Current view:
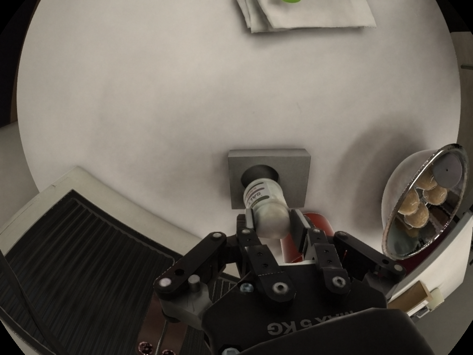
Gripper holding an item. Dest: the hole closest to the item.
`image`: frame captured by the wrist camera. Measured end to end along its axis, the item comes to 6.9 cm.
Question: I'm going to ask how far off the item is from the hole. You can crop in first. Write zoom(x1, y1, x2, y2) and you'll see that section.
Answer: zoom(200, 150, 320, 270)
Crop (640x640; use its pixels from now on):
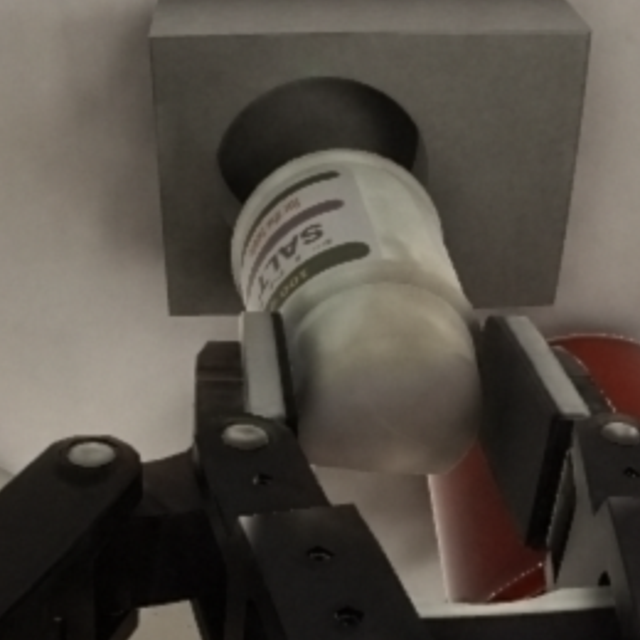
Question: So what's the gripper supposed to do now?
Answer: Tilt the item's rear end 5° left and 8° away from the camera, pivoting on its leading end. Shift the item 1.1 mm left and 14.1 mm toward the camera. Then push it straight in.
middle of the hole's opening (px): x=321, y=177
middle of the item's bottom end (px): x=336, y=248
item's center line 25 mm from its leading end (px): x=355, y=302
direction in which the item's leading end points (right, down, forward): [-0.02, -0.31, 0.95]
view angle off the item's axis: 26°
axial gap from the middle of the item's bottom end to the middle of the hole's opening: 6.0 mm
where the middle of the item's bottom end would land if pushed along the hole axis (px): x=334, y=233
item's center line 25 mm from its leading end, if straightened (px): x=345, y=319
